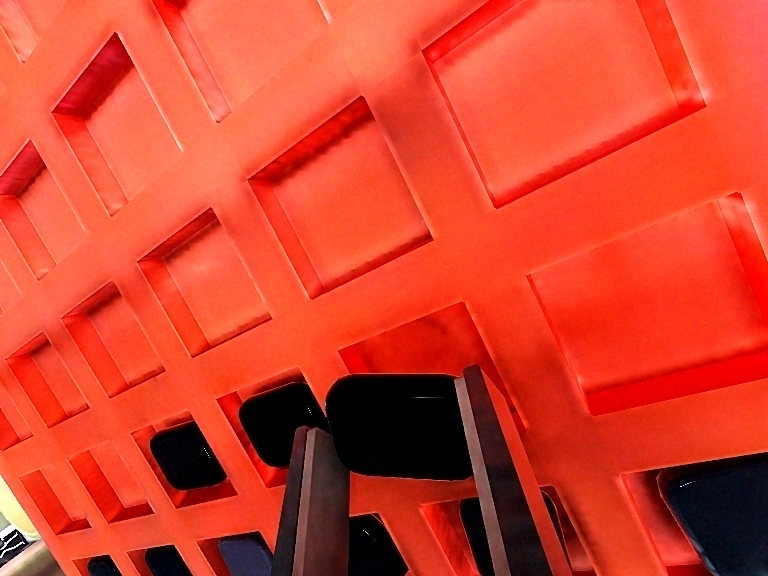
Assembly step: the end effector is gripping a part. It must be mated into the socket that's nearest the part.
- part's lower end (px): [405, 415]
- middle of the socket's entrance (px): [426, 388]
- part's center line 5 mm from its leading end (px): [403, 428]
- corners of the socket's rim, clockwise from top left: [336, 350], [463, 299], [527, 431], [395, 460]
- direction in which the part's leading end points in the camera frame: [0.16, -0.44, 0.88]
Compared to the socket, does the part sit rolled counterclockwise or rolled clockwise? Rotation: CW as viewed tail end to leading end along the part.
clockwise
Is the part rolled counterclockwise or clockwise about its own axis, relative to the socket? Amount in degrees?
clockwise, 24°
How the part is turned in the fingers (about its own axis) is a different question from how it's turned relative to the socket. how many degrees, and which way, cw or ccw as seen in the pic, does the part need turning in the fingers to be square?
24° ccw
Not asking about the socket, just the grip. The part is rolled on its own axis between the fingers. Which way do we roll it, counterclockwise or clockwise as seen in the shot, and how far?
Counterclockwise, 24°
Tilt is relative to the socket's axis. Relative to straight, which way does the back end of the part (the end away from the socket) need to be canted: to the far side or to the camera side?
Camera side
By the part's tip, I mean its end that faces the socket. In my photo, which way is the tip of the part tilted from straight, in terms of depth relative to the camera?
Toward the camera
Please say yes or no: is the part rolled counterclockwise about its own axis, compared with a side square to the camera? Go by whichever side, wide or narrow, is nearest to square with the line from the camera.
yes
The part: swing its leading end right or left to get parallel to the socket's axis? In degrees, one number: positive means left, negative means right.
-12
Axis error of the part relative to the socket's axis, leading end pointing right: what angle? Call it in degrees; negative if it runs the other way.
-12
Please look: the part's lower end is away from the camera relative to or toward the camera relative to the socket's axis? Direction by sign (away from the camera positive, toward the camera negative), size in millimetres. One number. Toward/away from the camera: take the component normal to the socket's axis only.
-2.0
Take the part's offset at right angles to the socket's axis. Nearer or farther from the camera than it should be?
nearer
